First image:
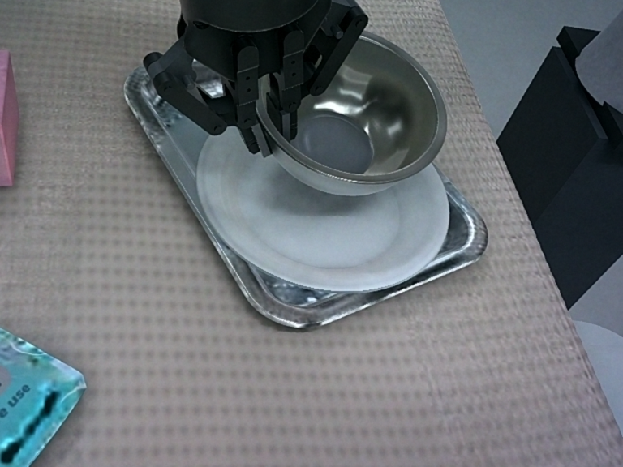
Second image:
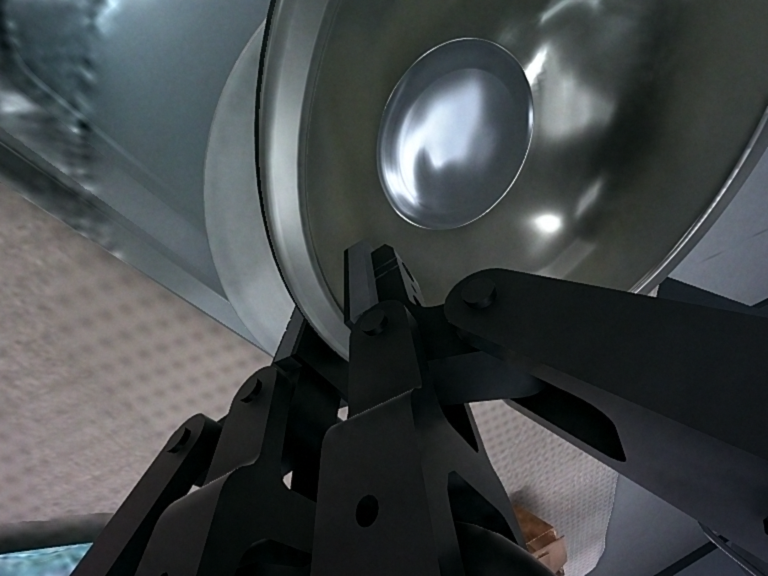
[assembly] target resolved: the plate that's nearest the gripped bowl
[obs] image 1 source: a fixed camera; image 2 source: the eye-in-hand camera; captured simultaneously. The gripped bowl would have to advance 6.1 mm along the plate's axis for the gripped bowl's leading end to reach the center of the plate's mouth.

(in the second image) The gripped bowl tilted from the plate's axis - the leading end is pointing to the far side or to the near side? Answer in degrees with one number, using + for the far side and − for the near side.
-4

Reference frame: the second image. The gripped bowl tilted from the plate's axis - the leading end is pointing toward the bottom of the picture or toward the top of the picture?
Up

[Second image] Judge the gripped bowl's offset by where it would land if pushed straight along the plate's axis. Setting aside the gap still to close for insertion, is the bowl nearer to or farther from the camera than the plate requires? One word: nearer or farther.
nearer

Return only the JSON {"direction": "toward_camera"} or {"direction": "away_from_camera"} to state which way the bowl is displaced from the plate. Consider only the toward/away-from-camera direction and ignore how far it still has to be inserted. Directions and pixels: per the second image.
{"direction": "toward_camera"}
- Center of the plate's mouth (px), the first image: [327, 183]
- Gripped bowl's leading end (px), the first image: [331, 145]
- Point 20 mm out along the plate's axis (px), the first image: [334, 164]
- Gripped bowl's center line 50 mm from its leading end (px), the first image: [350, 101]
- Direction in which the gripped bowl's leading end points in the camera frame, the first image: [-0.22, 0.49, 0.84]
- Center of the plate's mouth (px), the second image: [446, 231]
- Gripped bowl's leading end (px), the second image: [457, 147]
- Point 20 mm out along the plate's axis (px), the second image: [470, 245]
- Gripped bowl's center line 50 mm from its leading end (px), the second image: [561, 186]
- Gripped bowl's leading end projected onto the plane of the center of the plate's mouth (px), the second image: [449, 147]
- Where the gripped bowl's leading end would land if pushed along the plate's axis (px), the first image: [330, 151]

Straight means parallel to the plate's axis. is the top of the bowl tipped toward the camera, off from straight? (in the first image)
yes
